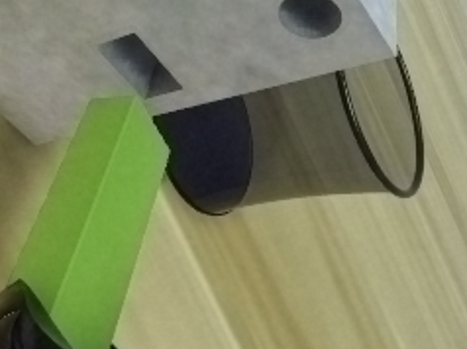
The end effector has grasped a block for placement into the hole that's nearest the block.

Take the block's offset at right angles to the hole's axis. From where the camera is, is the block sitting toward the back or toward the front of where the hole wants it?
back

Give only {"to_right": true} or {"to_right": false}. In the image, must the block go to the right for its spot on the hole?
{"to_right": false}

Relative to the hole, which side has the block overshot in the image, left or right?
Right

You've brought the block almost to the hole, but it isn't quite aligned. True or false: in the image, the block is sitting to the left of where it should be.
False

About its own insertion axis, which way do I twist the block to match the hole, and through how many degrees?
Counterclockwise, through 13 degrees.

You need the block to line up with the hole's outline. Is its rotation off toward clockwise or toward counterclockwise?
It's off toward clockwise.
